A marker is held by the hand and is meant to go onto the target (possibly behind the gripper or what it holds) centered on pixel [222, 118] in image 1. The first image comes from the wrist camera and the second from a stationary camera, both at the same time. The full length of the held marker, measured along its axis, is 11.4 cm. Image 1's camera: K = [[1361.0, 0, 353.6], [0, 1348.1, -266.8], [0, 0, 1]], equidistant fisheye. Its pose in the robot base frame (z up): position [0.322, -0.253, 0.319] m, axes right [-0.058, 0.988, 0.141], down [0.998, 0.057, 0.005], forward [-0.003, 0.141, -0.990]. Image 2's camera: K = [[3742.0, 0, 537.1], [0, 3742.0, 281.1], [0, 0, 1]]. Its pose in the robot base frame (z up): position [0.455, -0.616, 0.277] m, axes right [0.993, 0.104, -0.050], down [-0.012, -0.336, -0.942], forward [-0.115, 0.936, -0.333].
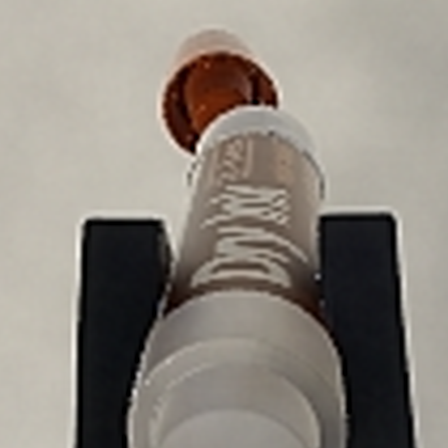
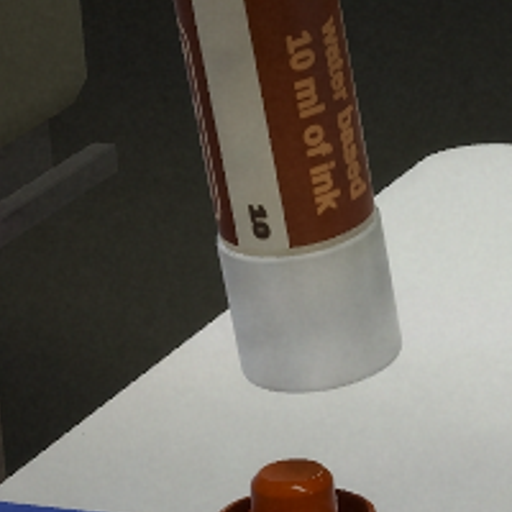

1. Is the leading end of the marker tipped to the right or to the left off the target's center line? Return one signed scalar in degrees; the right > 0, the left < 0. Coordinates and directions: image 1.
4
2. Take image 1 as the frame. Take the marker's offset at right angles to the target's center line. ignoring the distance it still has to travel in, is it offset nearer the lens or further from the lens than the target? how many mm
further from the lens, 4.5 mm
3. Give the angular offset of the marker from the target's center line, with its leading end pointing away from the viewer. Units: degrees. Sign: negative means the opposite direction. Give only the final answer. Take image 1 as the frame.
6
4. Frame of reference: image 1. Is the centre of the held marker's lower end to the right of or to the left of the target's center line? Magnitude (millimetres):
3.7 mm right
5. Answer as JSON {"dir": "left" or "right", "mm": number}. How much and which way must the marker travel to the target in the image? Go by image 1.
{"dir": "left", "mm": 3.7}
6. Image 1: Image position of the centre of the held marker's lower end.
(257, 165)
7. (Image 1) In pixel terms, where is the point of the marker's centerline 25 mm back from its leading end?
(254, 211)
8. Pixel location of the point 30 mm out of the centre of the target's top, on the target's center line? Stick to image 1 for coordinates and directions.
(233, 183)
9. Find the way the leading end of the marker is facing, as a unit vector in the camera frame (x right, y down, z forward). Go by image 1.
[-0.05, 0.08, 1.00]
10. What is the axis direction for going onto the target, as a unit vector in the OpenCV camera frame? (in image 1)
[-0.14, -0.01, 0.99]
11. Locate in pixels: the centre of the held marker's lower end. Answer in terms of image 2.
(322, 357)
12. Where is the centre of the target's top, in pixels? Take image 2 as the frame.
(291, 470)
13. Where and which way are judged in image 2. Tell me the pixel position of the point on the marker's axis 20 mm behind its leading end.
(291, 191)
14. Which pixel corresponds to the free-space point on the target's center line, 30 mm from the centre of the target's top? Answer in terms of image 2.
(270, 212)
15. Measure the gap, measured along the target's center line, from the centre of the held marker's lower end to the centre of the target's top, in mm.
11.5
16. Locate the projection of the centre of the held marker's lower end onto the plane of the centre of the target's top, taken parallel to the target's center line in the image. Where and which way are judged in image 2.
(329, 454)
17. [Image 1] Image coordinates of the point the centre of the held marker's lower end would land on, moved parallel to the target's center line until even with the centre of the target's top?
(252, 141)
